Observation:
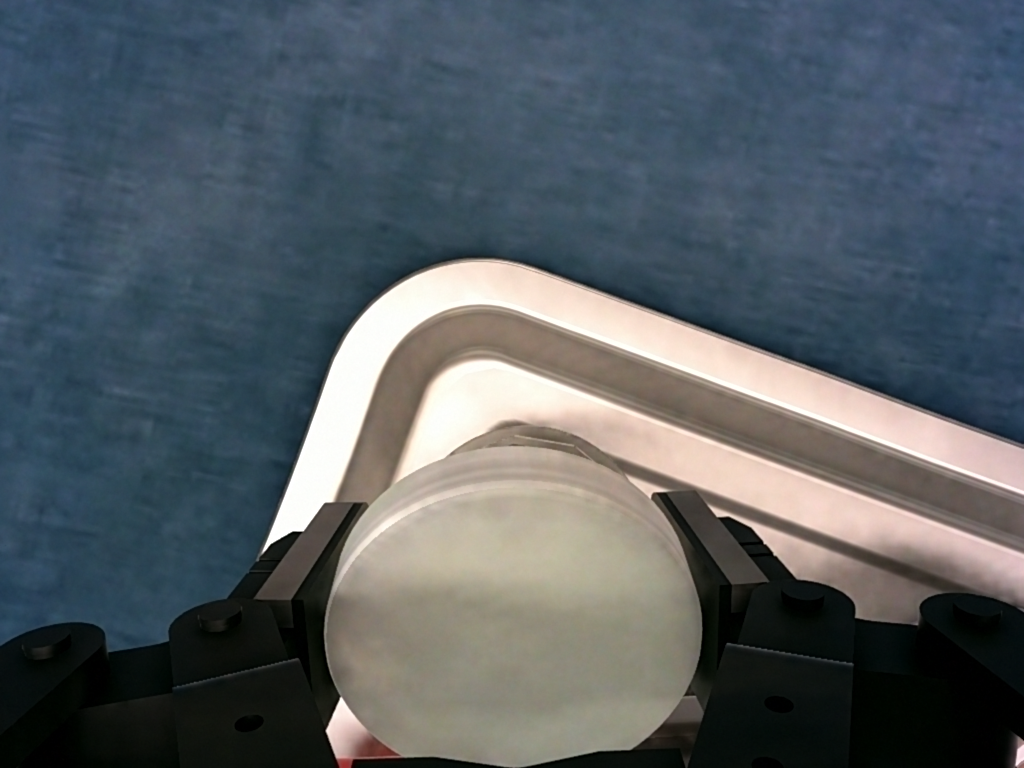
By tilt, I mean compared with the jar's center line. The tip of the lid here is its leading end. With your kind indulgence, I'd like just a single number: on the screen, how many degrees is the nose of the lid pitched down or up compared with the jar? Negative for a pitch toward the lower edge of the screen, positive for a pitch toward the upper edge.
+26°

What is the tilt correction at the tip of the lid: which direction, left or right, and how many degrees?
Right, 4°

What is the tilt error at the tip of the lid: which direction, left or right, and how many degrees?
Left, 4°

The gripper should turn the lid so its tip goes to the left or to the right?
So the tip goes to the right.
